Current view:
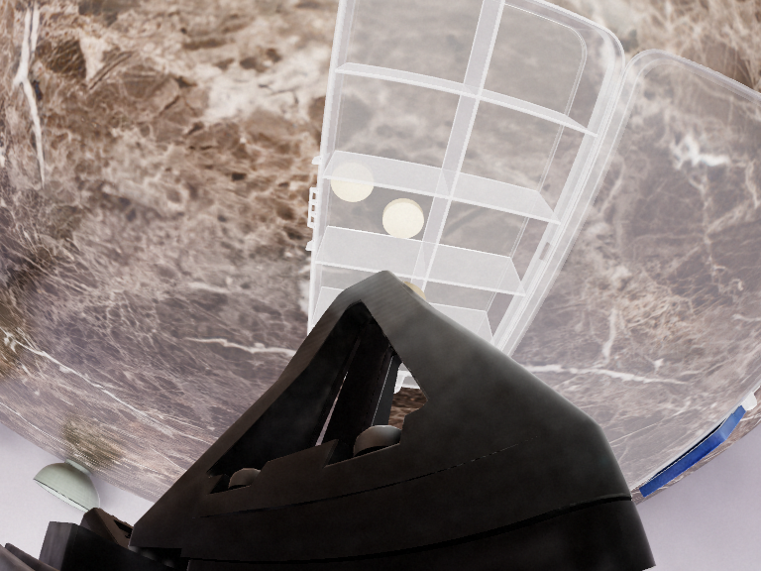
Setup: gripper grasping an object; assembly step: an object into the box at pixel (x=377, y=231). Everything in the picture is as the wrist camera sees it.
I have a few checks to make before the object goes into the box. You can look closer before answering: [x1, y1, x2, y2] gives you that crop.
[230, 140, 530, 440]
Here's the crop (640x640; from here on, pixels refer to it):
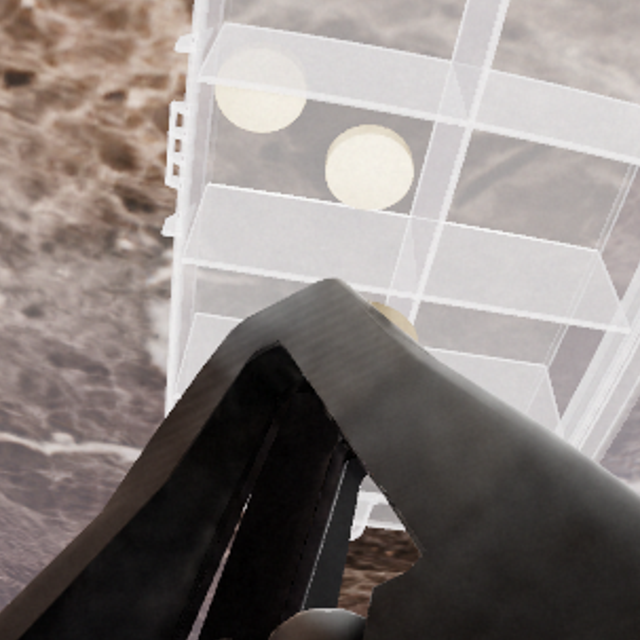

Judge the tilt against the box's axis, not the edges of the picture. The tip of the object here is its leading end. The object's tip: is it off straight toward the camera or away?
Toward, by 6°.

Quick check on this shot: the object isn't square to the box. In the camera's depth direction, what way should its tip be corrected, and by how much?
Away from the camera, 6°

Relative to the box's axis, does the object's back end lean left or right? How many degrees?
11° left

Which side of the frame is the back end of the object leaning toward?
Left

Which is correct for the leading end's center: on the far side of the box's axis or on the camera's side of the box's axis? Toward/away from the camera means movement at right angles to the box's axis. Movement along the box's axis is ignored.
Far side

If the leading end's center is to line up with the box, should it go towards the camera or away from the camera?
Towards
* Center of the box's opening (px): (315, 195)
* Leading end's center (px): (372, 326)
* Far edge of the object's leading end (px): (371, 358)
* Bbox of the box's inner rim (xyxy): [182, 82, 466, 295]
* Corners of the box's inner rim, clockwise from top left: (197, 82), (466, 127), (416, 295), (182, 258)
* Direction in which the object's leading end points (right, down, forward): [0.24, -0.69, 0.68]
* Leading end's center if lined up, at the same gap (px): (313, 213)
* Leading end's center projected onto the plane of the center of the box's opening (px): (372, 307)
